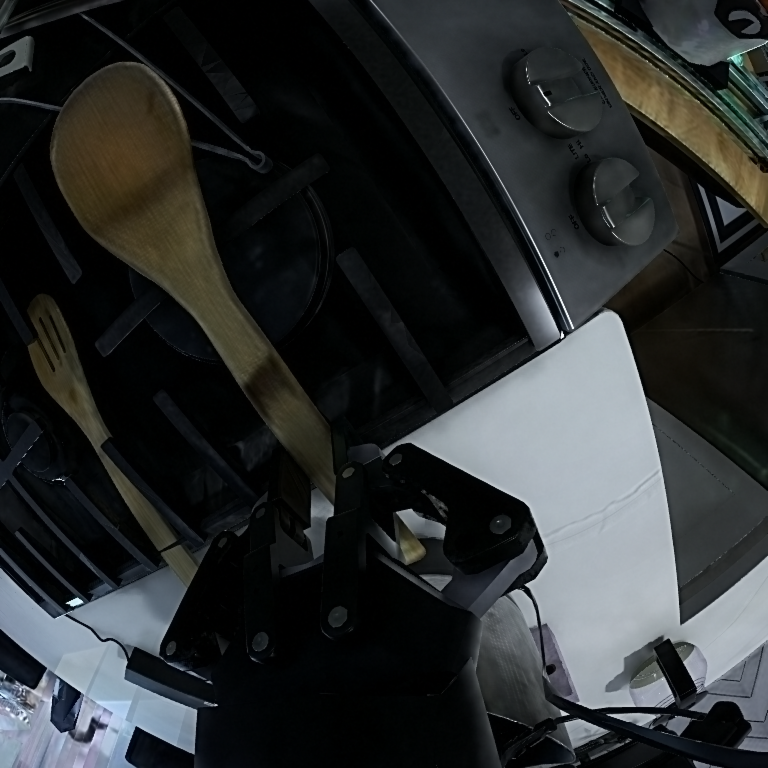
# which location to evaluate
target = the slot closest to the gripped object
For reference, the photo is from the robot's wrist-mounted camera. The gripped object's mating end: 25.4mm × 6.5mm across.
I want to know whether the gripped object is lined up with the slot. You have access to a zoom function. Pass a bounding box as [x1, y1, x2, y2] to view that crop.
[360, 520, 580, 740]
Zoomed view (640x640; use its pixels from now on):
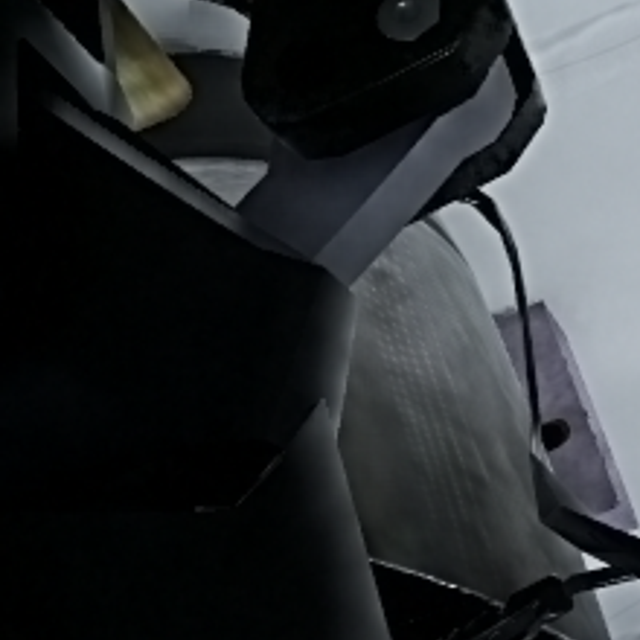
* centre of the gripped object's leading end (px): [140, 117]
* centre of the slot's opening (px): [521, 448]
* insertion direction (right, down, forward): [0.53, 0.78, 0.33]
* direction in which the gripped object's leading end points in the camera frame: [0.47, 0.78, 0.42]
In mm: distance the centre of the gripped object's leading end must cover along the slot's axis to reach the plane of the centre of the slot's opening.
Can't tell exactly at this size: roughly 176 to 218 mm. A closer look would help.
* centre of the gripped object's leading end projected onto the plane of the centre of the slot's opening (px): [457, 440]
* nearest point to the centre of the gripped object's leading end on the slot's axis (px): [230, 124]
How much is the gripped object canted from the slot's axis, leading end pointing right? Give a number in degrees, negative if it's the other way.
-4
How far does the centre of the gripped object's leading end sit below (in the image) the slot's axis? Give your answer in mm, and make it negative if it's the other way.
-11.5
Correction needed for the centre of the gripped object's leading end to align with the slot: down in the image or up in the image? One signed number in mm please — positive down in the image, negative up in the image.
11.5
